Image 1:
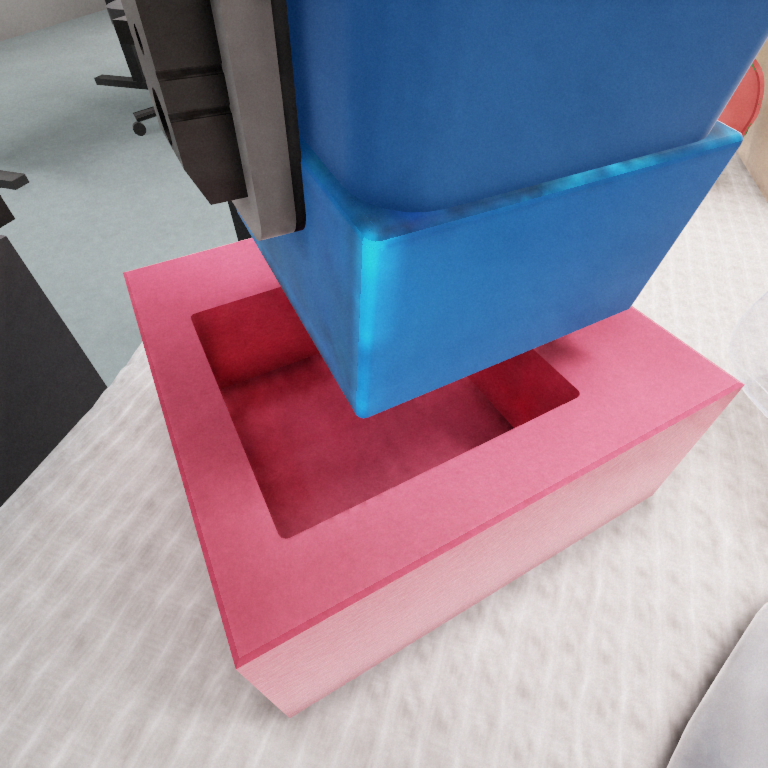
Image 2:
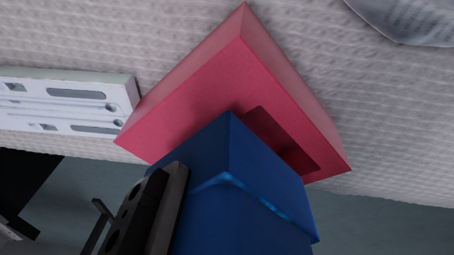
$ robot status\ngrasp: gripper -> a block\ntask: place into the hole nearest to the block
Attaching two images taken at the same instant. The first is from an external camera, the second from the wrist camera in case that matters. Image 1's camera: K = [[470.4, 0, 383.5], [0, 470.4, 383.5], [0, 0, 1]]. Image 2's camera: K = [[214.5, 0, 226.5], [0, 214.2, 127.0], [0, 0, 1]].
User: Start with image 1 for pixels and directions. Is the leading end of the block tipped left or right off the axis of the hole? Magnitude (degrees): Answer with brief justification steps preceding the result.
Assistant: Leading end at (424, 255)
30 mm back along its center line: (449, 112)
If it were straight, that would be at (433, 105)
The difference has a component of 14.5 px right
At about 5.81 px/mm, that's 14.5 / 5.81 = 2.5 mm
Its rear end leans asin(2.5 / 30) = 5° that way, so its leading end points left
Answer: 5° left

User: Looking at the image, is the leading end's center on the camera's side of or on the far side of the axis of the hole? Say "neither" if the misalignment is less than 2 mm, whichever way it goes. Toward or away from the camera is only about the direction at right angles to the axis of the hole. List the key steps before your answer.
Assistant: Image 1: leading end at (424, 255), hole at (369, 351)
Image 2: leading end at (224, 174), hole at (248, 161)
Let g be the gap along the axis, d the offset away from image 1's camera, and s the offset to the right in image 1
s ≈ 12.4 mm
In image 1 it looks 20.7 mm out along the axis: 0.72 g + 0.69 d - 0.05 s = 20.7
In image 2 it looks -13.9 mm across the axis (right is positive): -0.99 d - 0.17 s = -13.9
Solving: g = 18.2 mm, d = 11.9 mm
Answer: Far side

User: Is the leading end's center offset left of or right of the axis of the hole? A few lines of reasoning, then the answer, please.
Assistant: Leading end at (424, 255), hole at (369, 351)
Gap along the axis ≈ 18.2 mm
Pushed straight in, it lands at (420, 318)
Its miss has a component of 51.1 px right
Scale that way ≈ 4.13 px/mm
Offset = 51.1 / 4.13 = 12.4 mm
Answer: Right

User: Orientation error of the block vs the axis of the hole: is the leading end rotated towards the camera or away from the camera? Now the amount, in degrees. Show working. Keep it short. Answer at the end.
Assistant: Leading end at (424, 255)
30 mm back along its center line: (449, 112)
If it were straight, that would be at (433, 105)
The difference has a component of 6.0 px towards the camera
At about 2.06 px/mm, that's 6.0 / 2.06 = 2.9 mm
Its rear end leans asin(2.9 / 30) = 6° that way, so its leading end points away from the camera
Answer: 6° away
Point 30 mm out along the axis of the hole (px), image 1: (363, 235)
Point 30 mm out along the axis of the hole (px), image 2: (247, 203)
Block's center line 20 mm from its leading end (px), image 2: (222, 206)
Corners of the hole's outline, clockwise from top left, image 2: (177, 153), (259, 104), (322, 169), (241, 195)
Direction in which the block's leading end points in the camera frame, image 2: [0.03, -0.63, 0.78]
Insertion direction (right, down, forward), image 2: [0.10, -0.70, 0.71]
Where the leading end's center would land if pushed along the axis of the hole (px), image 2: (227, 150)

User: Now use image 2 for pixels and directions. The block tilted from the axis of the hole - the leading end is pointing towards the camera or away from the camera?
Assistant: Away
